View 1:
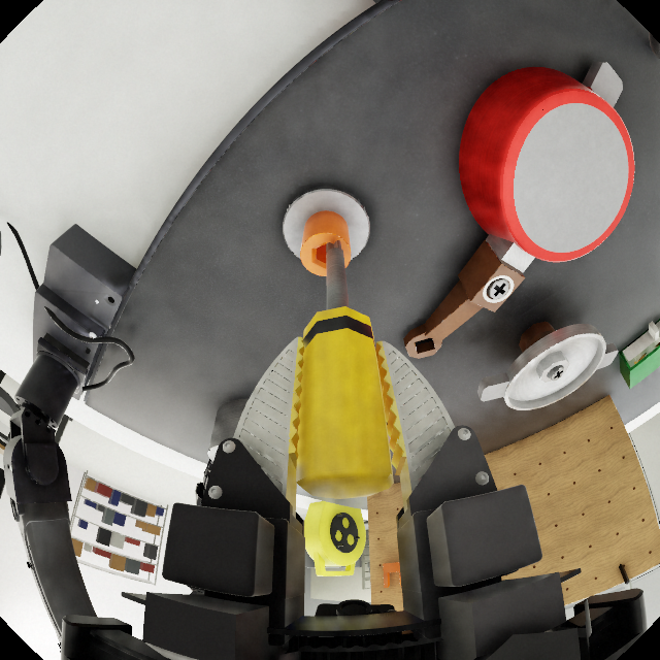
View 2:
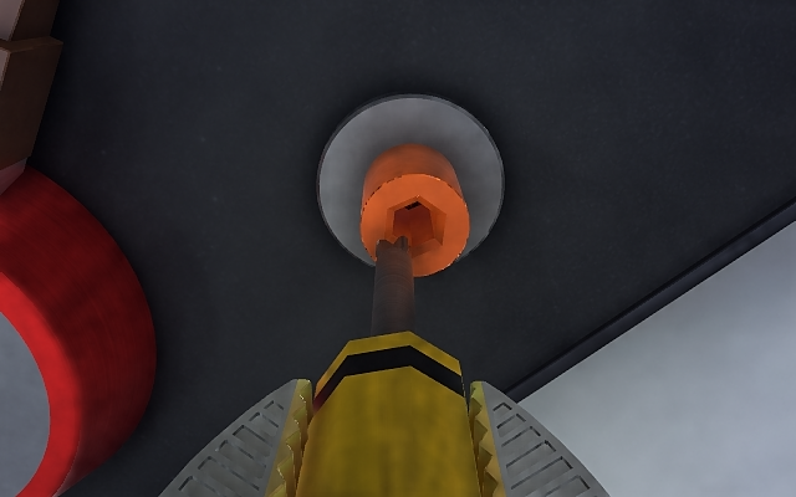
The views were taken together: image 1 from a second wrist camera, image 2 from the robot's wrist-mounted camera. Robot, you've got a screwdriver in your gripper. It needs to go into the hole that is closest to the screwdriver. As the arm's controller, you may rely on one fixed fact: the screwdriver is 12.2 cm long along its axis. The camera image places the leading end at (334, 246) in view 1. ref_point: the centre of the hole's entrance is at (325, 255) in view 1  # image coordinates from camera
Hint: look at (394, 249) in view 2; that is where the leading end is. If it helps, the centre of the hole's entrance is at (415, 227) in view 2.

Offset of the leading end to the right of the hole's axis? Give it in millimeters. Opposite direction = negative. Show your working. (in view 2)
Leading end at (394, 249), hole at (415, 227)
Gap along the axis ≈ 0.3 mm
Pushed straight in, it lands at (394, 248)
Its miss has a component of 22.1 px to the left
Scale that way ≈ 3.92 px/mm
Offset = 22.1 / 3.92 = 5.6 mm
Answer: -5.6
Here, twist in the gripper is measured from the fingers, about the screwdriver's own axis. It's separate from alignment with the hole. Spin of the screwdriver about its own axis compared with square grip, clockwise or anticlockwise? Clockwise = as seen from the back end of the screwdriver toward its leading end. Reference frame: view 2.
anticlockwise
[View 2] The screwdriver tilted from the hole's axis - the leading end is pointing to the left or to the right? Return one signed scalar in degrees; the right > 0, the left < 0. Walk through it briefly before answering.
Leading end at (394, 249)
50 mm back along its center line: (393, 349)
If it were straight, that would be at (397, 349)
The difference has a component of 4.1 px to the left
At about 5.27 px/mm, that's 4.1 / 5.27 = 0.8 mm
Its back end leans asin(0.8 / 50) = 1° that way, so its leading end points to the right
Answer: 1
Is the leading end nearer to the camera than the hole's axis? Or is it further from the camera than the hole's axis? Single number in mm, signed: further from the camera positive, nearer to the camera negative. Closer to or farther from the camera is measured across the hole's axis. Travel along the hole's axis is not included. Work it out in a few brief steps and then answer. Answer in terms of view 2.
View 2: leading end at (394, 249), hole at (415, 227)
View 1: leading end at (334, 246), hole at (325, 255)
Let g be the gap along the axis, d the offset away from view 2's camera, and s the offset to the right in view 2
s ≈ -5.6 mm
In view 2 it looks 4.9 mm out along the axis: 0.36 g + 0.93 d + 0.04 s = 4.9
In view 1 it looks -5.3 mm out along the axis: 0.51 g - 0.85 d + 0.14 s = -5.3
Solving: g = 0.2 mm, d = 5.4 mm
Answer: 5.4
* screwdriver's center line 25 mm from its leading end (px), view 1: (336, 271)
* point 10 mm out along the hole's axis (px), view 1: (325, 265)
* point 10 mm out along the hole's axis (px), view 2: (416, 242)
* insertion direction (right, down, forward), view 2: [-0.02, -0.38, 0.92]
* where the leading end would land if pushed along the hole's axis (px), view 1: (334, 245)
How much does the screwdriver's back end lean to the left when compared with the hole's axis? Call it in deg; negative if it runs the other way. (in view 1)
-1
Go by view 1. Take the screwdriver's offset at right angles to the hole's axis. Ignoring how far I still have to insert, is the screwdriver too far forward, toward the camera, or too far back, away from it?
It's too far forward.
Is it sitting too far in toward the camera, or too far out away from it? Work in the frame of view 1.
Too far in toward the camera
